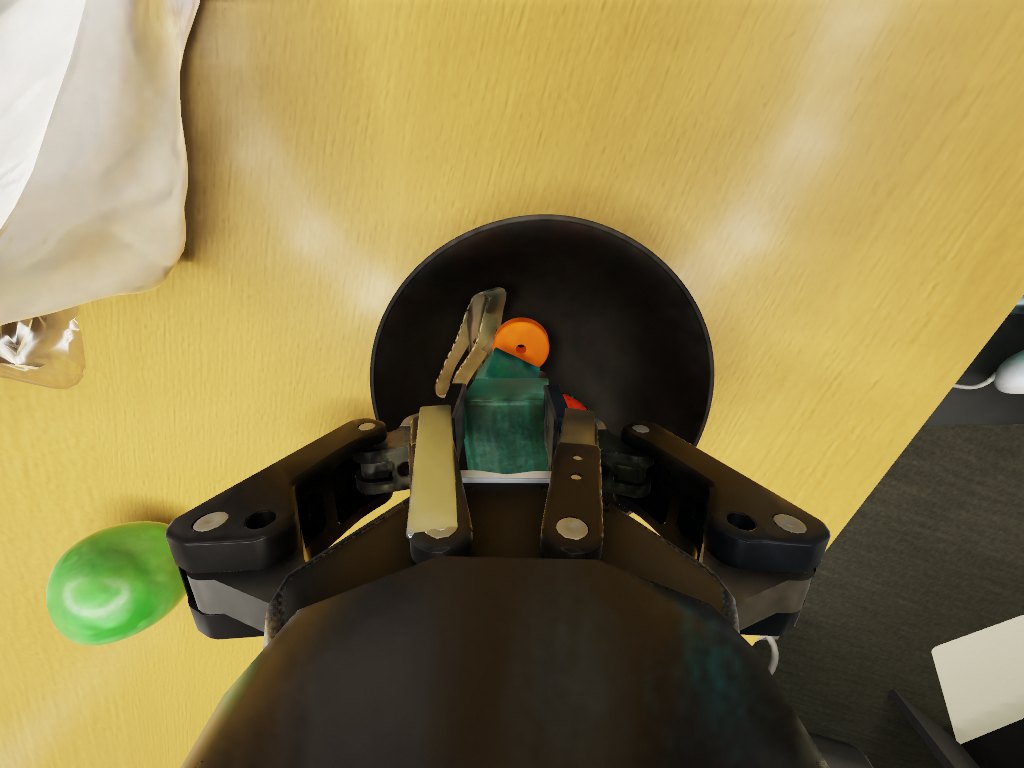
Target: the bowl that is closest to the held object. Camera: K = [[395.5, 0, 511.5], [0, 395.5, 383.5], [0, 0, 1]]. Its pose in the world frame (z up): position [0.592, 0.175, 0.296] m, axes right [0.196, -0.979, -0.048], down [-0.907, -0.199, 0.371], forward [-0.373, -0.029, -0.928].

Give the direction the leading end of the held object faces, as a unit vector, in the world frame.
[-0.02, -0.06, -1.00]
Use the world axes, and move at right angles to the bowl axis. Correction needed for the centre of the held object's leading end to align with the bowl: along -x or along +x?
+x
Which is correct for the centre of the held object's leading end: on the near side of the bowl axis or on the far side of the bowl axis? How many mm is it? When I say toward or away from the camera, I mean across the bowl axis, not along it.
far side, 5.2 mm
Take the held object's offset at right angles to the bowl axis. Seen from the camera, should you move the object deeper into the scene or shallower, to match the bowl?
Shallower
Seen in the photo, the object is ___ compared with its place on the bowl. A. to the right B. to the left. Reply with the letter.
B
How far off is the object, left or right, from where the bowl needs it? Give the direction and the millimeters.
11.3 mm left
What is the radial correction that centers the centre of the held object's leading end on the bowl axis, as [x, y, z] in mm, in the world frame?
[7.1, -10.2, 0.0]
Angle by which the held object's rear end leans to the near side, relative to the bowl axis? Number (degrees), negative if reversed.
1.5
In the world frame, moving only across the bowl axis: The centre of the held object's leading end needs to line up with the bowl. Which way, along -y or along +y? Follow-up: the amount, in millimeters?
-y, 10.2 mm
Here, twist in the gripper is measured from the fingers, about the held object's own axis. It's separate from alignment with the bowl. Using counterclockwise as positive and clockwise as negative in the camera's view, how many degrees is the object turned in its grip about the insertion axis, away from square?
+5.0°
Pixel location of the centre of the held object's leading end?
[514, 414]
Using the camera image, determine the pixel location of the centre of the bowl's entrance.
[537, 401]
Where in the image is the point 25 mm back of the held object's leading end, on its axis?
[508, 438]
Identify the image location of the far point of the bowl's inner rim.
[531, 533]
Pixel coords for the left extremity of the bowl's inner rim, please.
[372, 395]
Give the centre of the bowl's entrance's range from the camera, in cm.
19.8 cm
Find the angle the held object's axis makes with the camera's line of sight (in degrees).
25.2 deg
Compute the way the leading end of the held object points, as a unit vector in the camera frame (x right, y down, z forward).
[0.11, -0.34, 0.93]
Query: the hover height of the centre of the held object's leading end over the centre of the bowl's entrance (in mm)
4.9 mm
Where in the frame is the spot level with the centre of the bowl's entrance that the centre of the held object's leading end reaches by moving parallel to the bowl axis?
[514, 409]
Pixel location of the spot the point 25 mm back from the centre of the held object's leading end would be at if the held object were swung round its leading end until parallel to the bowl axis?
[511, 439]
